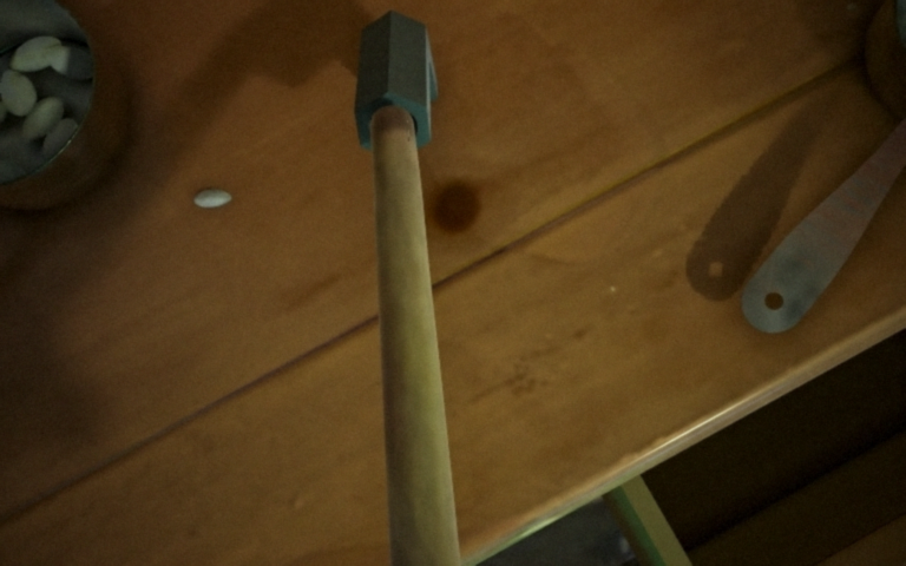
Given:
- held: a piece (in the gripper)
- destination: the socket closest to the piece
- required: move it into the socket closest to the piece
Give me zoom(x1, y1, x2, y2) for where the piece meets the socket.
zoom(300, 20, 480, 200)
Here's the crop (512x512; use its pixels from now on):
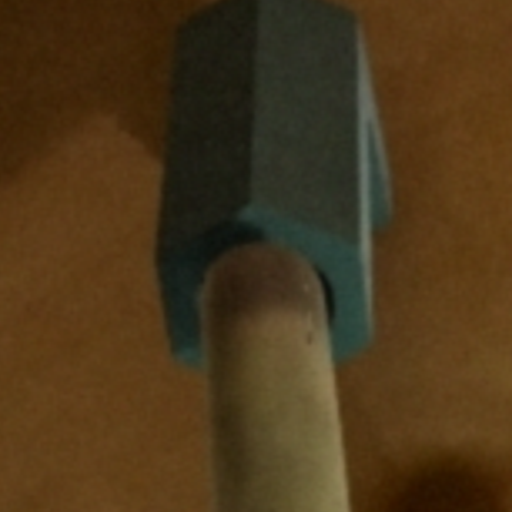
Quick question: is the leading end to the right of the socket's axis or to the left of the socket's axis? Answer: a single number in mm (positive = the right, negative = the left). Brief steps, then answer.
Leading end at (260, 278), socket at (265, 305)
Gap along the axis ≈ 5.4 mm
Pushed straight in, it lands at (261, 246)
Its miss has a component of 5.7 px to the left
Scale that way ≈ 10.38 px/mm
Offset = 5.7 / 10.38 = 0.5 mm
Answer: -0.5
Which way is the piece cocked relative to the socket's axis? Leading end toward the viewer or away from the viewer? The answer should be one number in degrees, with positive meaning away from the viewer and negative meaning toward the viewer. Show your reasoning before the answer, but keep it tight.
If it were straight, the piece would be seen about 33° from end-on
It's seen about 36° from end-on
Its rear end leans 36 - 33 = 3° away from the viewer, so its leading end points toward the viewer
Answer: -3
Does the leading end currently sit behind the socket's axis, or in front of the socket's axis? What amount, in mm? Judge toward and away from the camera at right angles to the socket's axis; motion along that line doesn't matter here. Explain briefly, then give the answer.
Leading end at (260, 278), socket at (265, 305)
Gap along the axis ≈ 5.4 mm
Pushed straight in, it lands at (261, 246)
Its miss has a component of 58.1 px toward the viewer
Scale that way ≈ 8.82 px/mm
Offset = 58.1 / 8.82 = 6.6 mm
Answer: 6.6 mm in front
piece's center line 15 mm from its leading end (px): (268, 378)
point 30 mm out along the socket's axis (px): (258, 495)
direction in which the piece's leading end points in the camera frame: [-0.10, -0.73, 0.67]
